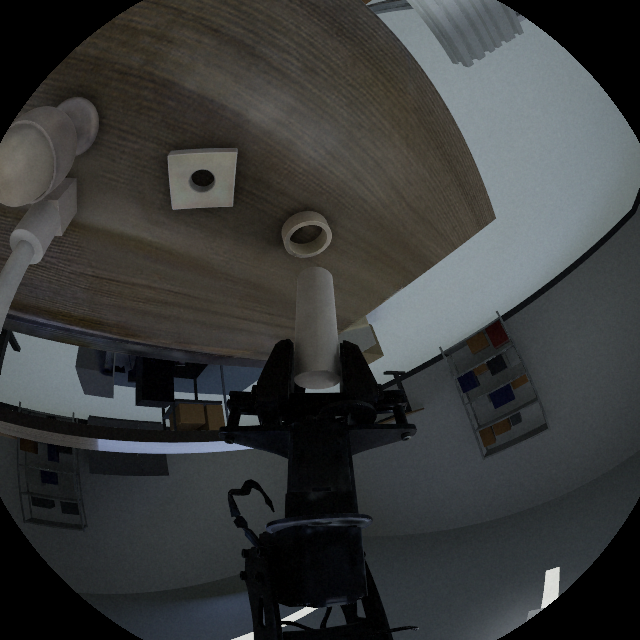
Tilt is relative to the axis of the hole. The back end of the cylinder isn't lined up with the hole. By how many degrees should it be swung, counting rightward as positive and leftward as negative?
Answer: +11°
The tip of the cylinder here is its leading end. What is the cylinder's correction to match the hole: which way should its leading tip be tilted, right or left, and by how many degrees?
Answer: Left, 11 degrees
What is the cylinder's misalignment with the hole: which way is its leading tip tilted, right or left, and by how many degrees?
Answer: Right, 11 degrees
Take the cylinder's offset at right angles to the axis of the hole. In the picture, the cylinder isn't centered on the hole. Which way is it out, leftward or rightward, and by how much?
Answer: Leftward, 5.3 mm
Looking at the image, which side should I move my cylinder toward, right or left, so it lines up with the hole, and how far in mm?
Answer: Right, 5.3 mm
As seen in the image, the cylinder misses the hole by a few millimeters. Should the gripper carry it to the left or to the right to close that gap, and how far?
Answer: To the right, 5.3 mm
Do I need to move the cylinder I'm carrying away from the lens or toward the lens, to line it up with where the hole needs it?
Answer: I need to move it toward the lens.
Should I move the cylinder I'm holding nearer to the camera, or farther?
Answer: I should move it nearer.
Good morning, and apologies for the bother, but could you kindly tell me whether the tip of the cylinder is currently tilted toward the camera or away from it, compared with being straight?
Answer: Away
